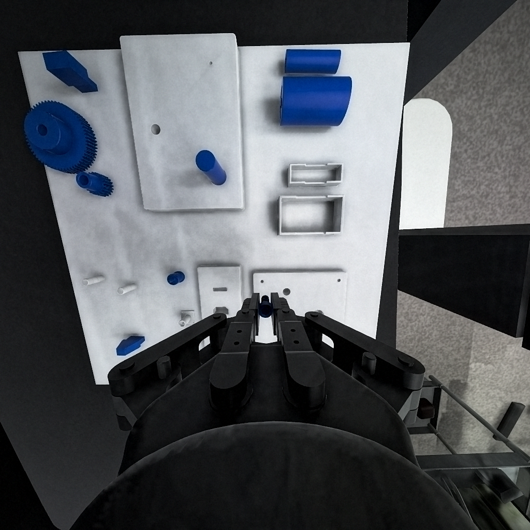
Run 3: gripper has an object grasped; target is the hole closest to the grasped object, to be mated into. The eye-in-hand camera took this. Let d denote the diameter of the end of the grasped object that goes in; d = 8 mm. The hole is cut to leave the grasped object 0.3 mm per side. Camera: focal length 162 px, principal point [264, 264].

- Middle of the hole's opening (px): [286, 291]
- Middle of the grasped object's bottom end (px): [265, 298]
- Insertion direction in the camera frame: [0.00, -0.18, 0.98]
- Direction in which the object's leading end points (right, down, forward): [-0.01, -0.18, 0.98]

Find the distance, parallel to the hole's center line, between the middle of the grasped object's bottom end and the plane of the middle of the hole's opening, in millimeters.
Hard to tell at this size: about 14 to 35 mm. A closer look would help.
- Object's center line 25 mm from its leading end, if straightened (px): [265, 309]
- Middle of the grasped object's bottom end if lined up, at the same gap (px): [289, 300]
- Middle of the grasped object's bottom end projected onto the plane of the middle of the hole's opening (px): [265, 290]

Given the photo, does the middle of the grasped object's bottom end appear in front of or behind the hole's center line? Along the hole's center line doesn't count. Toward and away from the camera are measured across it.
In front

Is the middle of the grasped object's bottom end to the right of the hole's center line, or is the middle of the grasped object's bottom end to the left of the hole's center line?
Left

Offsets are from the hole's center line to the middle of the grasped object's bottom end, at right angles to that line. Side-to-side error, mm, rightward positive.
-24.7 mm
